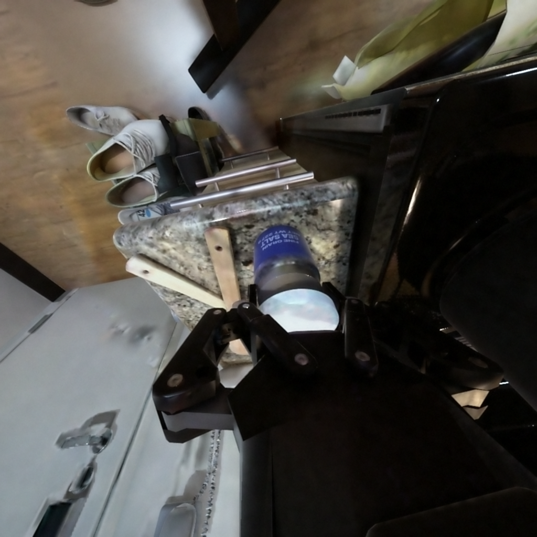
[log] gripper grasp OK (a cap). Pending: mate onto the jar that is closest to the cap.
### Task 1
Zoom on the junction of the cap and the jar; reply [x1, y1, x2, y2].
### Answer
[210, 230, 350, 370]
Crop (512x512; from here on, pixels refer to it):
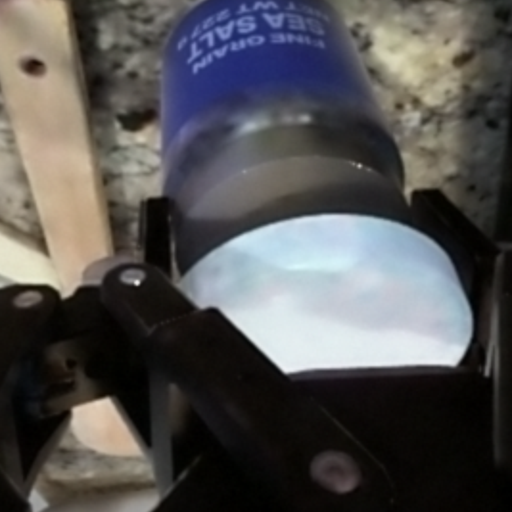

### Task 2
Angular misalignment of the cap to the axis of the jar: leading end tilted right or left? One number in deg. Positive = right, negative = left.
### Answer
0

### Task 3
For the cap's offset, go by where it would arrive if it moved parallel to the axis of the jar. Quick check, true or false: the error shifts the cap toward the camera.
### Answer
False

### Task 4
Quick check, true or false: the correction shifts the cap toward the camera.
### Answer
True

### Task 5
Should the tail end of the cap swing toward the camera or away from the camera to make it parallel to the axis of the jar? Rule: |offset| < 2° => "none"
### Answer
none
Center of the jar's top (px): [293, 248]
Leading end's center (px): [310, 313]
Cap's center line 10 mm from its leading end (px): [318, 353]
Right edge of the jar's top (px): [414, 224]
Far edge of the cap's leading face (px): [325, 385]
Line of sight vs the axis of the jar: 50°
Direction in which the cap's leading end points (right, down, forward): [-0.07, -0.64, 0.76]
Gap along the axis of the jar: 16.2 mm
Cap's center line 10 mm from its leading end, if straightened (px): [318, 353]
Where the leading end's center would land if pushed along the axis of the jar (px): [297, 258]
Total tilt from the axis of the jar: 1°
